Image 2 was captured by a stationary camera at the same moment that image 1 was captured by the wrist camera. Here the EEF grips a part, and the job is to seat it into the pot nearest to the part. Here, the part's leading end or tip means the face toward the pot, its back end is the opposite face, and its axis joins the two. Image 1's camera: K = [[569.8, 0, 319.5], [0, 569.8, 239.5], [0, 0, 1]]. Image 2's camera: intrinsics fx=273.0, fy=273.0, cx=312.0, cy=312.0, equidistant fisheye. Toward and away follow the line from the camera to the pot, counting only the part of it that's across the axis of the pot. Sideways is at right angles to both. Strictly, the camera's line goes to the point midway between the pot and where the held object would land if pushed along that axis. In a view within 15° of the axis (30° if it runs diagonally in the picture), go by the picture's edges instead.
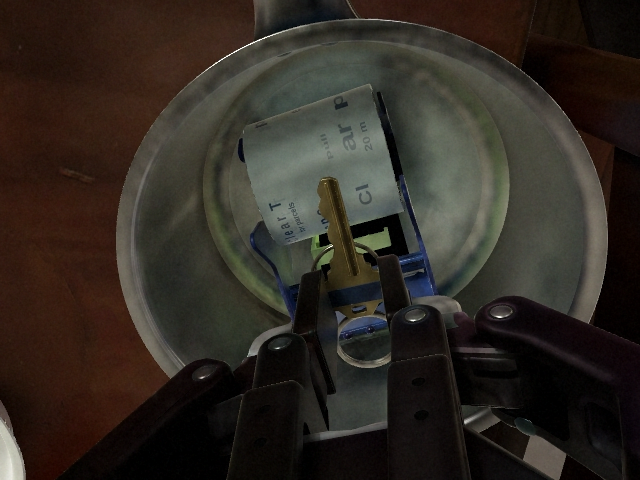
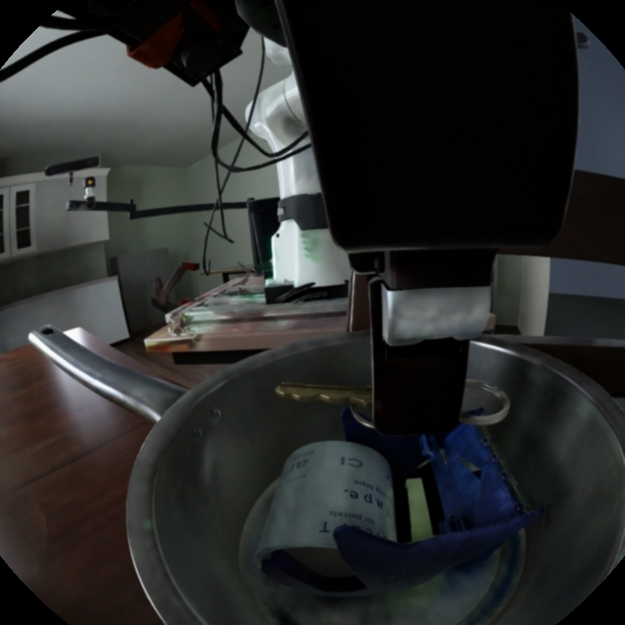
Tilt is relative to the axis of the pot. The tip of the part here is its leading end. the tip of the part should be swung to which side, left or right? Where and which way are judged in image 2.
right

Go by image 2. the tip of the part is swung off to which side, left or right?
left

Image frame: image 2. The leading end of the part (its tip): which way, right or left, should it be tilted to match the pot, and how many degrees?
Right, 3°

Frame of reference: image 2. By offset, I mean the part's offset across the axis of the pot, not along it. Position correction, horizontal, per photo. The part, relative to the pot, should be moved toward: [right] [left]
Left

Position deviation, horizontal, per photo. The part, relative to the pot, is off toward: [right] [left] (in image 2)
Right

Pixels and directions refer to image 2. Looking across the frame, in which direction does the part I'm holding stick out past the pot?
To the right.
